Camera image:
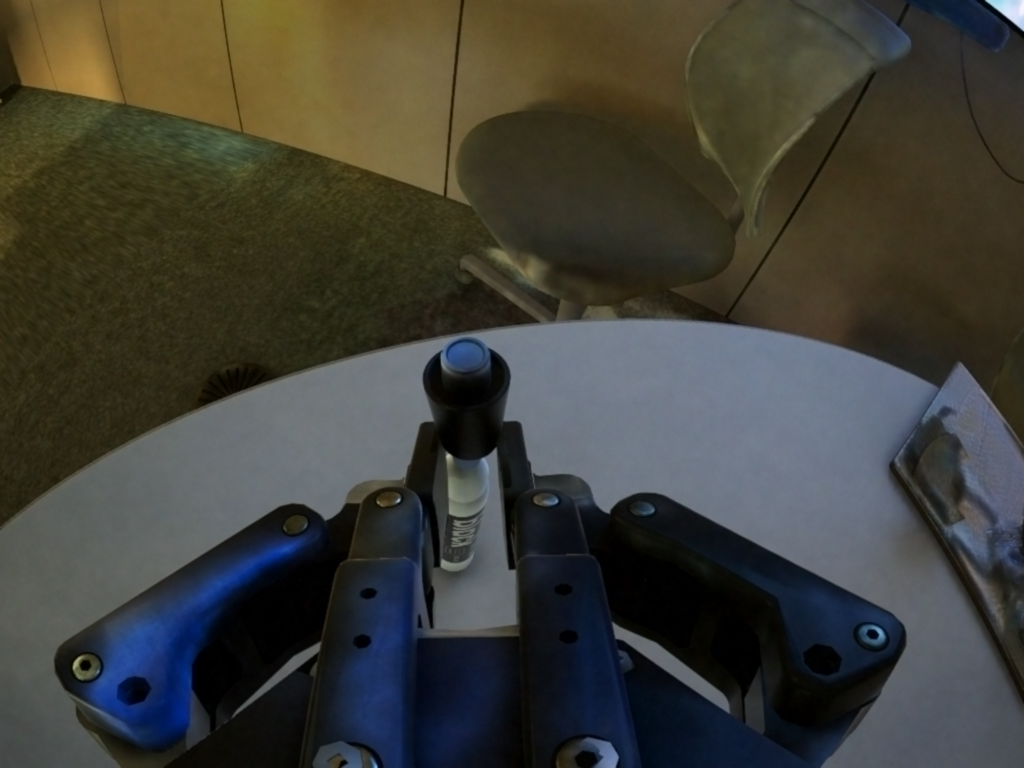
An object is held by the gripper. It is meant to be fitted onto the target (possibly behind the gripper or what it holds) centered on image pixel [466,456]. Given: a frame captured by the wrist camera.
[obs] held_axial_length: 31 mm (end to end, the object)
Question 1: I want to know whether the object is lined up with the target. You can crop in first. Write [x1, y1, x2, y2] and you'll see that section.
[400, 340, 560, 500]
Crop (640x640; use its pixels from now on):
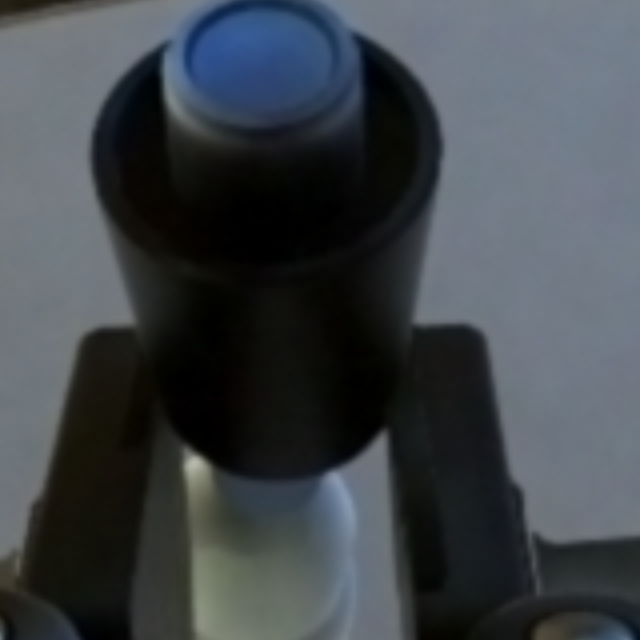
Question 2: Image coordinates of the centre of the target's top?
(267, 465)
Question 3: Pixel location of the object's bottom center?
(279, 381)
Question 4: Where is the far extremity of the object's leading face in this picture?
(295, 281)
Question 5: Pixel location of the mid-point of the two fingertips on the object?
(287, 449)
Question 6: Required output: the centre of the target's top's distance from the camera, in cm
14.6 cm
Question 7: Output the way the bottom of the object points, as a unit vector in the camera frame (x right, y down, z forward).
[-0.03, 0.63, 0.78]
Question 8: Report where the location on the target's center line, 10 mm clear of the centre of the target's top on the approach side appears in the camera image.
(276, 402)
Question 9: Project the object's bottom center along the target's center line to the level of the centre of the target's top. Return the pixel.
(263, 491)
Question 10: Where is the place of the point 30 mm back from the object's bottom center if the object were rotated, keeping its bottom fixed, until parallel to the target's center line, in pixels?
(320, 108)
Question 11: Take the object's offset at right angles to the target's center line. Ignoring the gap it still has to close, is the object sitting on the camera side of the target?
Yes
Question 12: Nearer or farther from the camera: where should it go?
farther
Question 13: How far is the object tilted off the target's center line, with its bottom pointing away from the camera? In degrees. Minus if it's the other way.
-5
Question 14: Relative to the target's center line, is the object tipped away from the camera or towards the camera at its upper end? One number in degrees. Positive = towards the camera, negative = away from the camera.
-5
